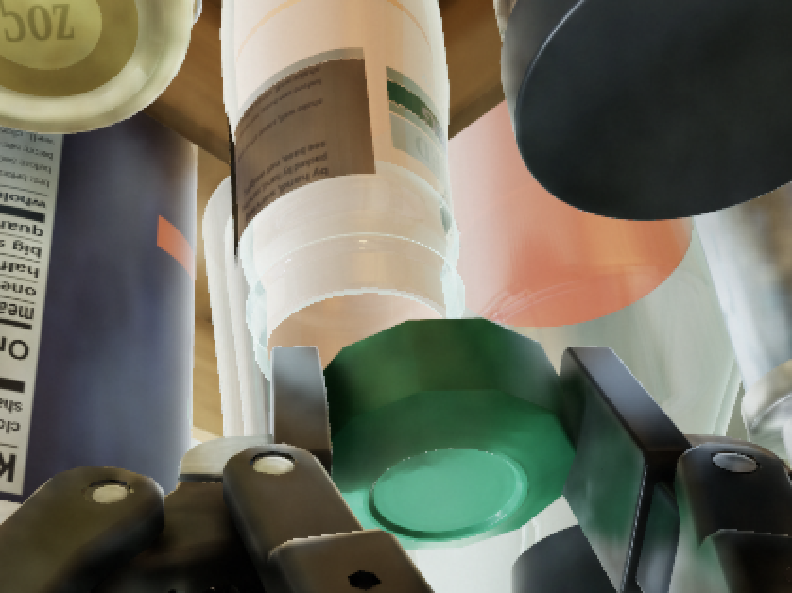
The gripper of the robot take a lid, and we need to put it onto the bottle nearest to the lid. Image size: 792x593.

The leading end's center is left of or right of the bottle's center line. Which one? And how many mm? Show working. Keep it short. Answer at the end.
Leading end at (430, 408), bottle at (358, 352)
Gap along the axis ≈ 12.5 mm
Pushed straight on, it lands at (422, 344)
Its miss has a component of 65.1 px right
Scale that way ≈ 6.05 px/mm
Offset = 65.1 / 6.05 = 10.8 mm
Answer: Right, 10.8 mm
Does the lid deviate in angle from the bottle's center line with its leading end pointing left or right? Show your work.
Leading end at (430, 408)
10 mm back along its center line: (438, 457)
If it were straight, that would be at (436, 462)
The difference has a component of 1.7 px right
At about 6.56 px/mm, that's 1.7 / 6.56 = 0.3 mm
Its tail end leans asin(0.3 / 10) = 2° that way, so its leading end points left
Answer: Left
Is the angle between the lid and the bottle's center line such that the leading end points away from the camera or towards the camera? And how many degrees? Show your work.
If it were straight, the lid would be seen about 59° from end-on
It's seen about 50° from end-on
Its tail end leans 59 - 50 = 9° towards the camera, so its leading end points away from the camera
Answer: Away, 9°
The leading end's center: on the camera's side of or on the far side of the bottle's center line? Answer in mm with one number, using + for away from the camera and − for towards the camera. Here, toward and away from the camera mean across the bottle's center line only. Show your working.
Leading end at (430, 408), bottle at (358, 352)
Gap along the axis ≈ 12.5 mm
Pushed straight on, it lands at (422, 344)
Its miss has a component of 0.4 px towards the camera
Scale that way ≈ 3.43 px/mm
Offset = 0.4 / 3.43 = 0.1 mm
Answer: -0.1
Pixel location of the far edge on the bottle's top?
(366, 406)
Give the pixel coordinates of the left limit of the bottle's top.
(254, 363)
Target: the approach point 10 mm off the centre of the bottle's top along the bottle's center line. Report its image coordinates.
(362, 402)
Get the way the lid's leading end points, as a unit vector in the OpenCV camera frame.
[-0.02, -0.77, 0.64]
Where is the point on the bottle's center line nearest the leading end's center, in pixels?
(363, 415)
